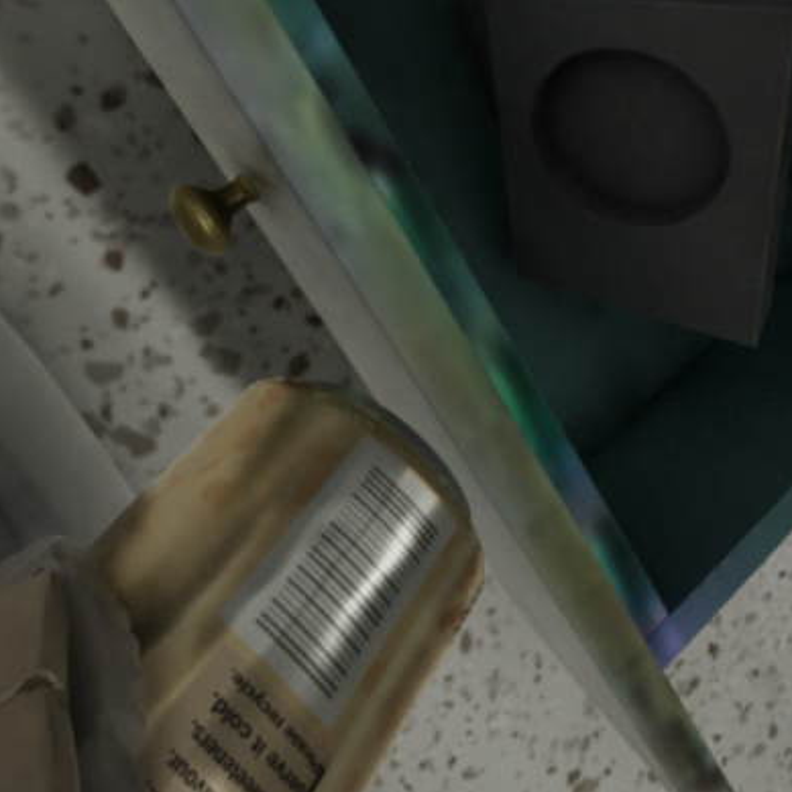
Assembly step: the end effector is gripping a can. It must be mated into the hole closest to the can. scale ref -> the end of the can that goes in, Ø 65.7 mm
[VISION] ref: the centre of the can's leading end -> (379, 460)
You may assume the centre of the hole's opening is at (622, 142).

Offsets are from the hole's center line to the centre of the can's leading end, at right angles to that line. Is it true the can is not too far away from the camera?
No

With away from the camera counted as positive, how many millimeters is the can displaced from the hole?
4 mm
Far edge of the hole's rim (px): (577, 202)
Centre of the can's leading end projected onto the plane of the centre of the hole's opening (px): (614, 149)
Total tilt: 0 deg
